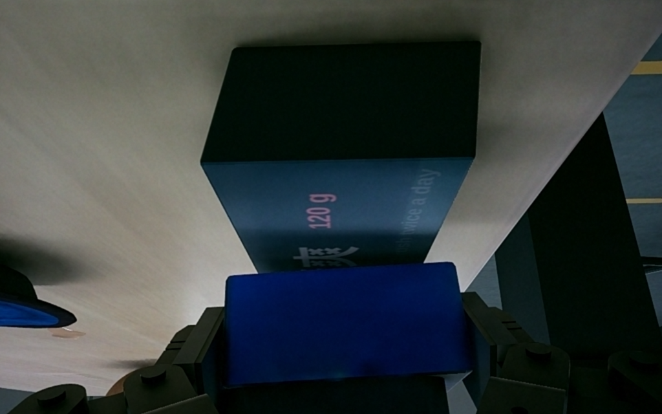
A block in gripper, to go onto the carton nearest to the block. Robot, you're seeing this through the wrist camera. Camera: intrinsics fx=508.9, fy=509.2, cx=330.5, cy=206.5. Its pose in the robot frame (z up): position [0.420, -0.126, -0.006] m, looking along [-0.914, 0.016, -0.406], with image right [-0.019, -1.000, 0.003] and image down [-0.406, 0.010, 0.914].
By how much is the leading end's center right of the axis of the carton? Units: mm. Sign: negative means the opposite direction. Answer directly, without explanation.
0
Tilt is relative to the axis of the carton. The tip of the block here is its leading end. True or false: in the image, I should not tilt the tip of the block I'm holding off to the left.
True
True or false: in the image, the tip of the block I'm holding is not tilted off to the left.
False
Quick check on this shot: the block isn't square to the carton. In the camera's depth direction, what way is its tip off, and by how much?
Away from the camera, 4°
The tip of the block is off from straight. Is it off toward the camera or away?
away
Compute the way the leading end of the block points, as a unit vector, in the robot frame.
[-0.08, 0.05, -1.00]
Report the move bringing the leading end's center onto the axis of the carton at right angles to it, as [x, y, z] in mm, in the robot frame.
[0.3, 0.2, 0.0]
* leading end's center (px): [339, 301]
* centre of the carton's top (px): [338, 279]
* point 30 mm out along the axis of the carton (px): [339, 372]
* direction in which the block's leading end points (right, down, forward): [-0.05, -0.88, 0.47]
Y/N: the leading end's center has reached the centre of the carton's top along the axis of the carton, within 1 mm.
no
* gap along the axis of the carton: 8 mm
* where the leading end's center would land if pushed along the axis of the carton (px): [339, 279]
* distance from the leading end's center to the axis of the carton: 0 mm
